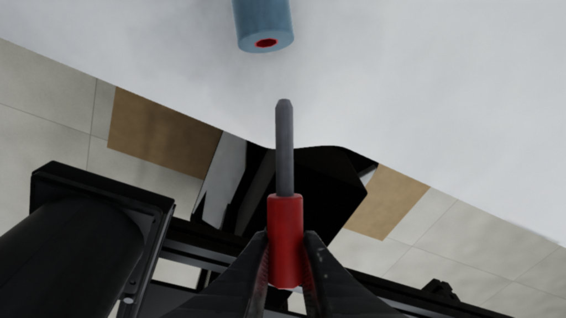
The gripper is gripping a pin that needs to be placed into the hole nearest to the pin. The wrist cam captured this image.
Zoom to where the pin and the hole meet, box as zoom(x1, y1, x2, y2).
zoom(190, 30, 370, 210)
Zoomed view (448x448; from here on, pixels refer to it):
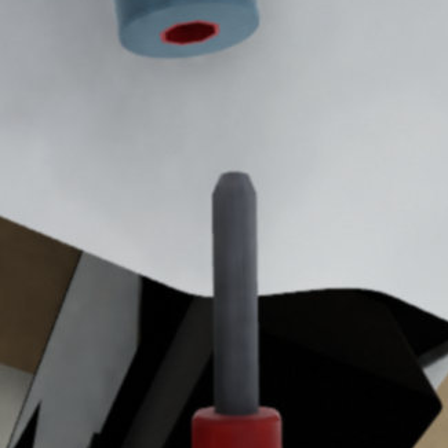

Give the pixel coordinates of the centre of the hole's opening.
(190, 33)

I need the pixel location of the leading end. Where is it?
(234, 174)

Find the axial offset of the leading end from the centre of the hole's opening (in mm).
25.4 mm

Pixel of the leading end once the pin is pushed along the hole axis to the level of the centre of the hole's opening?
(213, 29)

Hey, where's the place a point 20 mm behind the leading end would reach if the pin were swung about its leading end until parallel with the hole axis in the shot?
(249, 283)

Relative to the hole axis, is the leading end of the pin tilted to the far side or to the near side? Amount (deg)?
far side, 4 degrees

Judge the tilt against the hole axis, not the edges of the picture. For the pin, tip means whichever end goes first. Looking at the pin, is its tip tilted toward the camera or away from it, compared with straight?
away

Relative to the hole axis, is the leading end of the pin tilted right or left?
right

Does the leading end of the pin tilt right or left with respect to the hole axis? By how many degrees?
right, 8 degrees

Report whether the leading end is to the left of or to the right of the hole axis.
right
